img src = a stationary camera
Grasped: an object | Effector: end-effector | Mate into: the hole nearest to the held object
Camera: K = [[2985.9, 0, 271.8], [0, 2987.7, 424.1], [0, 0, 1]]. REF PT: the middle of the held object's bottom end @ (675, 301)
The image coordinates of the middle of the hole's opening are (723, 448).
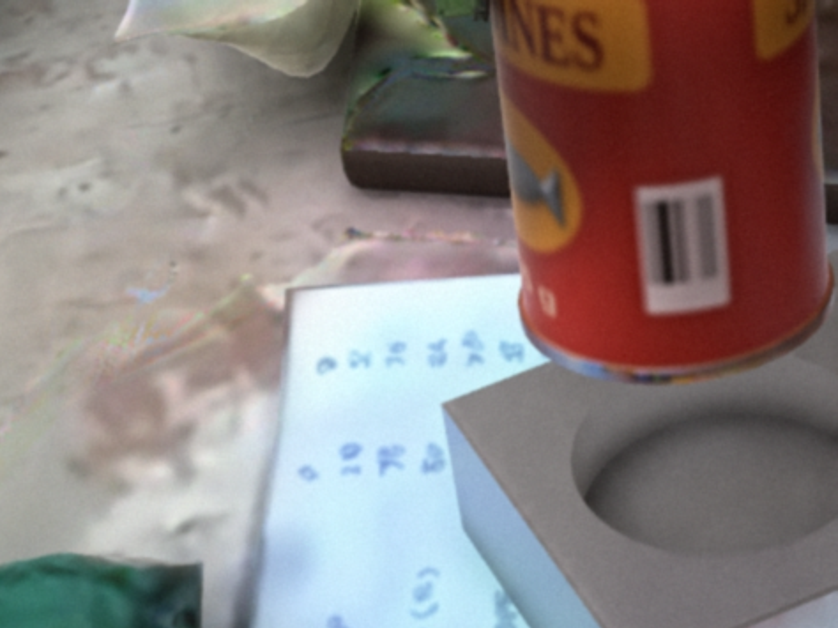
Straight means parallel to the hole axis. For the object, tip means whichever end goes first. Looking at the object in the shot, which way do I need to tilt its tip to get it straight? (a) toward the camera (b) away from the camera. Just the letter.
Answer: b
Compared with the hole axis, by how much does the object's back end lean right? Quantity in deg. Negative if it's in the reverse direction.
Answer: 1
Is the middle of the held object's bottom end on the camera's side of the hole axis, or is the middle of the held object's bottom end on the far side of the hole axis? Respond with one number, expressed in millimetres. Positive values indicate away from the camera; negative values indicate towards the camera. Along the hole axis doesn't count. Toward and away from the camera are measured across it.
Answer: -2.8
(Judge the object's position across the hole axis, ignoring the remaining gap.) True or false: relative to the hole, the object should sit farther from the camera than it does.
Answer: True
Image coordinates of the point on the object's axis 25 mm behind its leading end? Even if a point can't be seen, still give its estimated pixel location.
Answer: (665, 176)
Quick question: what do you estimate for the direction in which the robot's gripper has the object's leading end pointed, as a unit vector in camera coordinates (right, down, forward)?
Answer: [0.14, 0.83, 0.54]
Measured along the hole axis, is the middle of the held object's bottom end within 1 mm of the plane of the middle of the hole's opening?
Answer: No
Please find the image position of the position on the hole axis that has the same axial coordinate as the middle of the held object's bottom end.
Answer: (708, 288)
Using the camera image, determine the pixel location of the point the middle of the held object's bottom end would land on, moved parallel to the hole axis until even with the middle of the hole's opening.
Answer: (692, 461)
